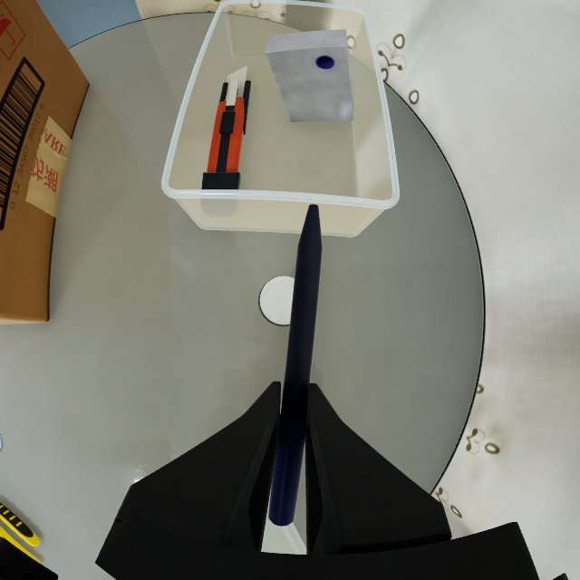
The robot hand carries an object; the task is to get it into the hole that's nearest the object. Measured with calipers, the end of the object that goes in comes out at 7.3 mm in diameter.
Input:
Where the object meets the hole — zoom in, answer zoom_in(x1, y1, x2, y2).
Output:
zoom_in(210, 50, 480, 320)
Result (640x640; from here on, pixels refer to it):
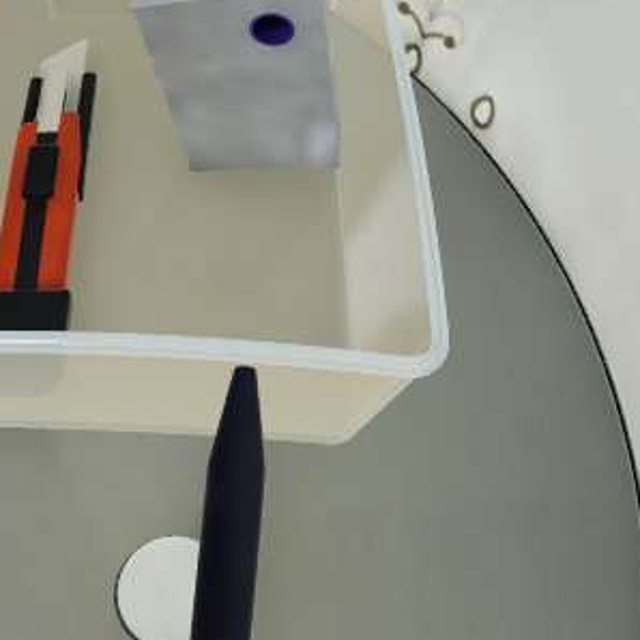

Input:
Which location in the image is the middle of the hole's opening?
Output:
(272, 30)

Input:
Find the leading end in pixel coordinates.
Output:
(245, 365)

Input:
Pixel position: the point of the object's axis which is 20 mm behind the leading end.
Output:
(236, 475)

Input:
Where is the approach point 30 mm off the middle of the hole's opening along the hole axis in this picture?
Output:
(266, 114)

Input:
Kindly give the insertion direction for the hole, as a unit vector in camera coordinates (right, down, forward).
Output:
[0.10, -0.98, 0.14]

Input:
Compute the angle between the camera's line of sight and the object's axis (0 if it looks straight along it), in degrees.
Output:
66

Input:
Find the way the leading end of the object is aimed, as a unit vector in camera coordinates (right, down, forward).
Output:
[0.10, -0.99, 0.12]

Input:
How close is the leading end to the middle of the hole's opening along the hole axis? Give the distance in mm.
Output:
87.4 mm

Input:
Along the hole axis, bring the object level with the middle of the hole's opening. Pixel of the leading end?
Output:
(270, 42)

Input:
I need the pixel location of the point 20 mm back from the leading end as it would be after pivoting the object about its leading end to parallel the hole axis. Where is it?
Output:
(235, 474)

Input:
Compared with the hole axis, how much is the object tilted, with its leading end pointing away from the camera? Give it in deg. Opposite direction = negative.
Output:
-1

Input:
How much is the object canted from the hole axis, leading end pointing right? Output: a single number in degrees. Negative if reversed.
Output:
0

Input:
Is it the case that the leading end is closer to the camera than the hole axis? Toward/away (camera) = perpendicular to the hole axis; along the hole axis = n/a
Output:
No

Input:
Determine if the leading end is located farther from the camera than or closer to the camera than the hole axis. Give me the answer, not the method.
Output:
Farther

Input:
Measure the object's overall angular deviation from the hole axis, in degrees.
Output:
1
